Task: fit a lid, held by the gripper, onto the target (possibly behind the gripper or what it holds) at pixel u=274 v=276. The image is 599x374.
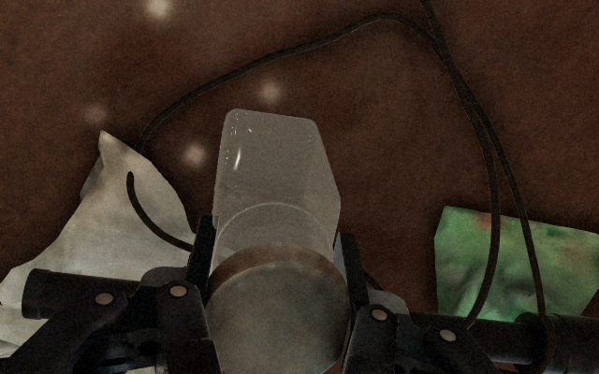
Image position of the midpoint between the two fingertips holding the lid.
(275, 245)

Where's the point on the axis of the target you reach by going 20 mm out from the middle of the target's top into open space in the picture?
(274, 315)

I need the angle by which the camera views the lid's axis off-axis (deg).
35

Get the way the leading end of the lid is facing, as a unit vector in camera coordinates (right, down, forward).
[-0.06, -0.40, 0.91]

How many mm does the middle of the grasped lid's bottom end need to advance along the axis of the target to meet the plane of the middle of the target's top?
5.0 mm

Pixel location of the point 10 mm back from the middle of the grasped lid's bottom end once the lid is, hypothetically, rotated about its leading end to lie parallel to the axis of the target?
(275, 327)

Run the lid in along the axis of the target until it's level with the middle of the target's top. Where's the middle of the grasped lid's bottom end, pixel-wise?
(275, 297)

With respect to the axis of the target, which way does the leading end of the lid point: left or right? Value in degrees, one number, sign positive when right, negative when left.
0

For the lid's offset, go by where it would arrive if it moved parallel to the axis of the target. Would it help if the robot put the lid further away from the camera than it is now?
No

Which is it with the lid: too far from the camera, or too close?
Too far from the camera, 7.7 mm.
